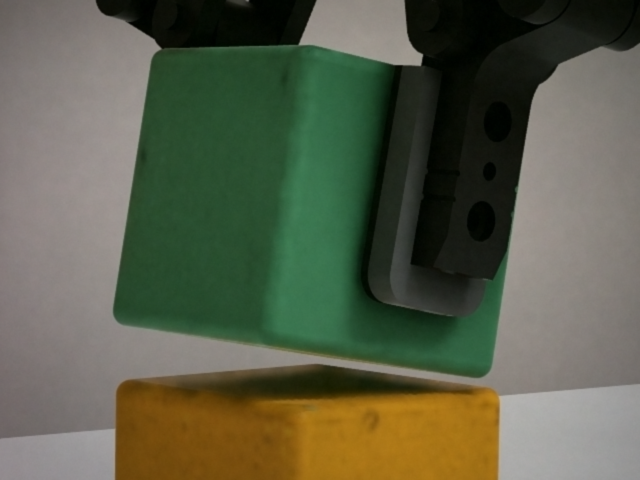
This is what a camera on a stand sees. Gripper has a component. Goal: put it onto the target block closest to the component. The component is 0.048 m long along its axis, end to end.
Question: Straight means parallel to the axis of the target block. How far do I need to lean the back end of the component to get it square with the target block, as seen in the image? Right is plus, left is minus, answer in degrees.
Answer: -8°
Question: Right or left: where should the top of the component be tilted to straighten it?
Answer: left
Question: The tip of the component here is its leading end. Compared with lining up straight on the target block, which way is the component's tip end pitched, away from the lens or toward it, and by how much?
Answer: Toward the lens, 7°
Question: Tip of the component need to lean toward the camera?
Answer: No
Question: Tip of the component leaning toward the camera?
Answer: Yes
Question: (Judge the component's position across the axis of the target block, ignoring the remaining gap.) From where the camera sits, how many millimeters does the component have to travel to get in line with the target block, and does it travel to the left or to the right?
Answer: 1.7 mm, to the right
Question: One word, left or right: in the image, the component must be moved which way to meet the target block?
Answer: right
